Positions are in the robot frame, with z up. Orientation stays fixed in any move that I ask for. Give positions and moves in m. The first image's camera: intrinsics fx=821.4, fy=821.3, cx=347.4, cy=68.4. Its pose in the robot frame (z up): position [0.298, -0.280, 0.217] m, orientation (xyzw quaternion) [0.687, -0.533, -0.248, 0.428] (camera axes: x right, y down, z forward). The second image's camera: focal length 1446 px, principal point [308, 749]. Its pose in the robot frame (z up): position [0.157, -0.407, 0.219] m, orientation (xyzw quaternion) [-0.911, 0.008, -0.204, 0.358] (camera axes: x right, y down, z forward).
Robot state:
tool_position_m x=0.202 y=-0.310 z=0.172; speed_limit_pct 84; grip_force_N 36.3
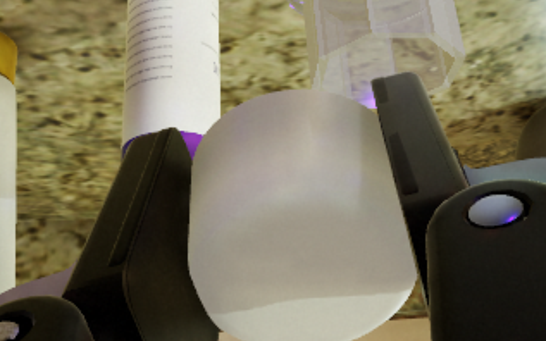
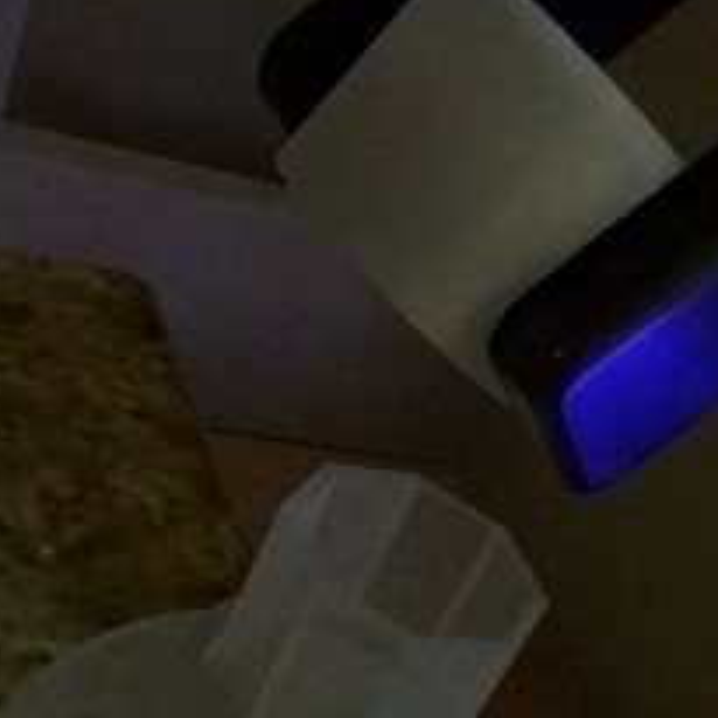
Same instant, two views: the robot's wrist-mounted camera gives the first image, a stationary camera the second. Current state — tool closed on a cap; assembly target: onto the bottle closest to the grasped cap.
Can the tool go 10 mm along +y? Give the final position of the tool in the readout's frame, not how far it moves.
x=0.202 y=-0.300 z=0.172
